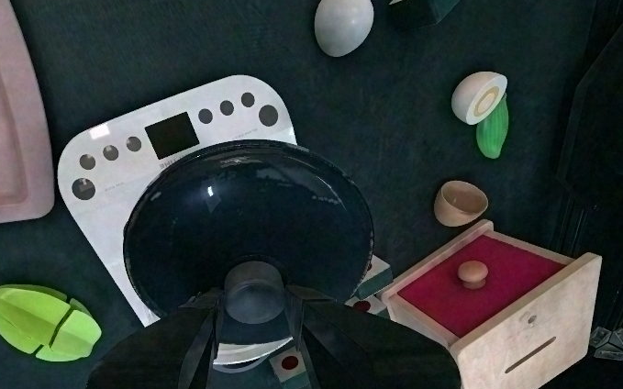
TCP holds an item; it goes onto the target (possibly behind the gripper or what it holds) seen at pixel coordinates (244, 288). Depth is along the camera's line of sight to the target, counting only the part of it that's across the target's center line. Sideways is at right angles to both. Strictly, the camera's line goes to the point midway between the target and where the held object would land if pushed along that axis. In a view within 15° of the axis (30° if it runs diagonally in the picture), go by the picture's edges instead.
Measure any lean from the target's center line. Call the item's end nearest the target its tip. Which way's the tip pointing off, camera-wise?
Toward the camera.

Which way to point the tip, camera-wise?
Away from the camera.

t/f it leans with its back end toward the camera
false

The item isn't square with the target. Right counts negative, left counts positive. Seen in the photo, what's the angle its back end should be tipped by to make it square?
-18°

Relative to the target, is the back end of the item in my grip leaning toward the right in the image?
No

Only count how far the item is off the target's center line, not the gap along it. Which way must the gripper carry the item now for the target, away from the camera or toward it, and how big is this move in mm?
Away from the camera, 29.3 mm.
